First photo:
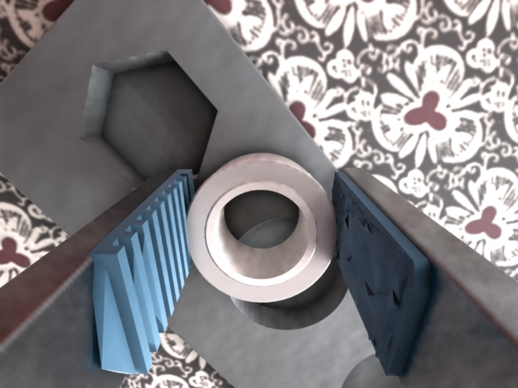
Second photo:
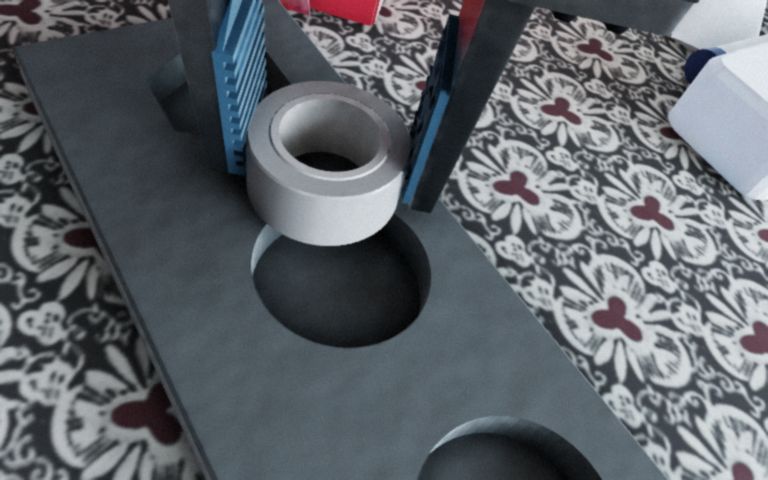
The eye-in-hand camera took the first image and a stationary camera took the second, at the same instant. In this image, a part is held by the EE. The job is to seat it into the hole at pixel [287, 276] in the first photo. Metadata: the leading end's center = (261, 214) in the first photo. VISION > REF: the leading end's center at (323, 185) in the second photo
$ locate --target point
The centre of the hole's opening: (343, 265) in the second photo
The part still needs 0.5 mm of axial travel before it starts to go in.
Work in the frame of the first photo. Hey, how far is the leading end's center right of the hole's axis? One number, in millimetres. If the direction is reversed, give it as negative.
-5.7
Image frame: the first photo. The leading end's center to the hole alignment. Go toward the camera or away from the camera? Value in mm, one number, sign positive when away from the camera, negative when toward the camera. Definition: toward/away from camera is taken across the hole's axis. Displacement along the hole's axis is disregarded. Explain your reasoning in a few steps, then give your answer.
The first photo: leading end at (261, 214), hole at (287, 276)
The second photo: leading end at (323, 185), hole at (343, 265)
Let g be the gap along the axis, d the offset away from the first photo's camera, and s the offset to the right in the first photo
s ≈ -5.7 mm
In the first photo it looks -20.5 mm out along the axis: 0.52 g + 0.85 d + 0.05 s = -20.5
In the second photo it looks 19.1 mm out along the axis: 0.56 g - 0.81 d + 0.15 s = 19.1
Solving: g = 0.7 mm, d = -24.2 mm
Final answer: 24.2
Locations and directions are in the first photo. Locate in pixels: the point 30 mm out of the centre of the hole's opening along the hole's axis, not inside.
(301, 344)
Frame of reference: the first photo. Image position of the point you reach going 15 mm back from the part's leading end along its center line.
(261, 230)
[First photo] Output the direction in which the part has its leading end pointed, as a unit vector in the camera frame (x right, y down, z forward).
[0.02, -0.23, 0.97]
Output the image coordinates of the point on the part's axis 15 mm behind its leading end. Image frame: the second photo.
(329, 144)
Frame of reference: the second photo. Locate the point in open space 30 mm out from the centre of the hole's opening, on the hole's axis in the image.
(363, 183)
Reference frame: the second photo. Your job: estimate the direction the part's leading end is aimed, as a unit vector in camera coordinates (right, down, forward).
[-0.17, 0.58, 0.79]
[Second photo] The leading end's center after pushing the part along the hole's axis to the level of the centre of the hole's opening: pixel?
(323, 186)
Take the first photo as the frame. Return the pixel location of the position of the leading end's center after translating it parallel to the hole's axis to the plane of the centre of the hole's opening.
(261, 213)
